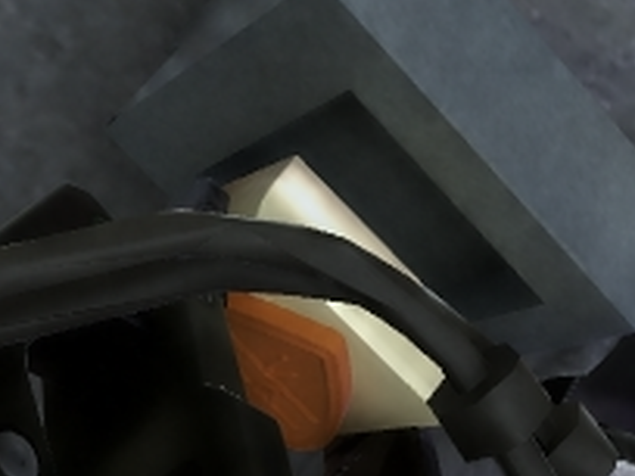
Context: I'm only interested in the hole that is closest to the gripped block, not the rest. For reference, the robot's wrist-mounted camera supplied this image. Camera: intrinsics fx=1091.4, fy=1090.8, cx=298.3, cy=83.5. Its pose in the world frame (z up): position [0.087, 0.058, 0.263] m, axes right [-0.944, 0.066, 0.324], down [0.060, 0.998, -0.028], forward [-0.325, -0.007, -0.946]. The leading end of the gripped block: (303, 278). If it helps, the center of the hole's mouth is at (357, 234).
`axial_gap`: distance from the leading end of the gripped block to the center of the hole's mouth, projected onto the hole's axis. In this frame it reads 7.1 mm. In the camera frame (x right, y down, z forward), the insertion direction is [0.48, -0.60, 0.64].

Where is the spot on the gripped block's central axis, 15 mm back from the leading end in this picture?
(269, 339)
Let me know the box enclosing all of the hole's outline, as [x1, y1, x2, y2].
[194, 89, 545, 350]
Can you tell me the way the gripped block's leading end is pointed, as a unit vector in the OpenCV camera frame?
[0.42, -0.64, 0.64]
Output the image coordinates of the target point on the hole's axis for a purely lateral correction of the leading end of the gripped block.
(340, 261)
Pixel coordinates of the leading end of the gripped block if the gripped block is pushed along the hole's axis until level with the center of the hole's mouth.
(321, 252)
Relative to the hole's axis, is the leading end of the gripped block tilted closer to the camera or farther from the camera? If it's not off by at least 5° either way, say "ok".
ok
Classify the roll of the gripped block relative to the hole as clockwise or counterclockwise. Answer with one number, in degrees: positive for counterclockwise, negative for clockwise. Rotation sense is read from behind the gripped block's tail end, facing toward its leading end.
-3.2
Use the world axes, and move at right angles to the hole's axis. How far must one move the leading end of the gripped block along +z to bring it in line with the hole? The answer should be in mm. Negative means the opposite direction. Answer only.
+11.3
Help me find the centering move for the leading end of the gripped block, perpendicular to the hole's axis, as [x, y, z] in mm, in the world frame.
[-3.5, -4.3, 11.3]
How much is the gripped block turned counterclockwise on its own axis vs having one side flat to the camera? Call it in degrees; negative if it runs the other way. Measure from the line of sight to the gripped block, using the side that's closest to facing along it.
-26.8
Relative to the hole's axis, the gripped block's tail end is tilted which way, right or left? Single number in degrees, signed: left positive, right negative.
-4.0
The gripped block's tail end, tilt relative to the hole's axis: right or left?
right
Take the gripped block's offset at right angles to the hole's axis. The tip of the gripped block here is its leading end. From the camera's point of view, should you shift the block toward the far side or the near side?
The near side
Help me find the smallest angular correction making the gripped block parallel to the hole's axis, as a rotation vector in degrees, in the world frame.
[1, 2, -3]
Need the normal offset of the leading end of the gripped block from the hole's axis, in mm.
12.6
